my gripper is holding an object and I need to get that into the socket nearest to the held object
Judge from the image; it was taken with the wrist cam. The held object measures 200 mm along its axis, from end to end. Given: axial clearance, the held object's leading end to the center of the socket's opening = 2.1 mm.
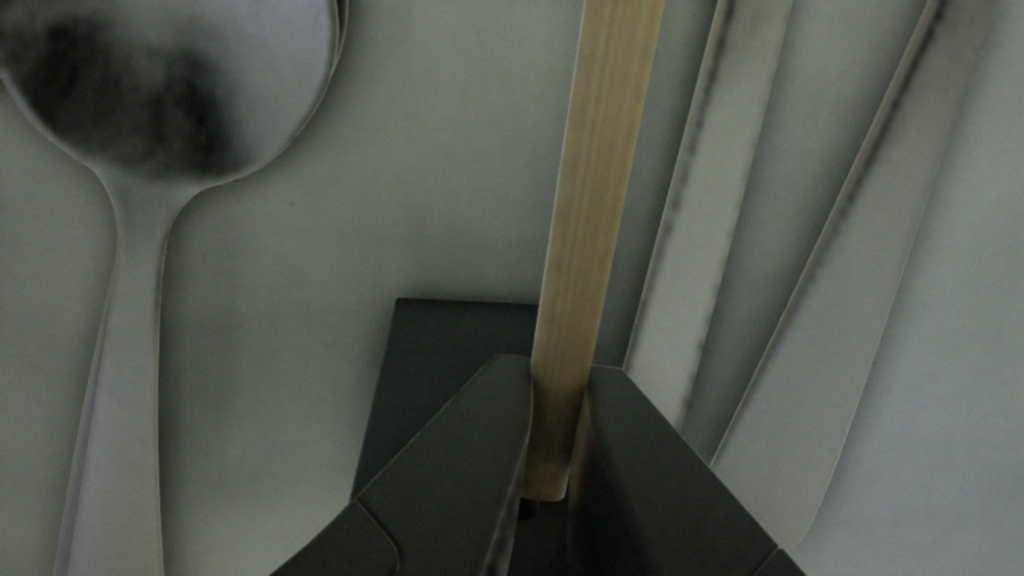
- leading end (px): (539, 483)
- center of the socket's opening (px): (503, 493)
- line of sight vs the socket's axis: 43.4 deg
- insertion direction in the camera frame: [-0.02, 0.81, 0.59]
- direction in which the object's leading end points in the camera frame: [-0.09, 0.73, 0.68]
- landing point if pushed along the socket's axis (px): (538, 496)
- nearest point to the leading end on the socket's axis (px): (504, 480)

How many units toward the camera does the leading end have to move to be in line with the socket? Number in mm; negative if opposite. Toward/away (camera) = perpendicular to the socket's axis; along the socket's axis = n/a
-0.2

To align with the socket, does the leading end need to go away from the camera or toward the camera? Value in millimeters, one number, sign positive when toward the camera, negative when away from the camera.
-0.2

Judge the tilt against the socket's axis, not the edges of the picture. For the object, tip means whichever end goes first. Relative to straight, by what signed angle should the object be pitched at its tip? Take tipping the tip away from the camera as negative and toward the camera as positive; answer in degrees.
+6.7°

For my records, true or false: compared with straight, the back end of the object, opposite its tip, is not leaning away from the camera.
True

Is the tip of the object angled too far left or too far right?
Too far left

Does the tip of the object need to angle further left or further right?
Further right
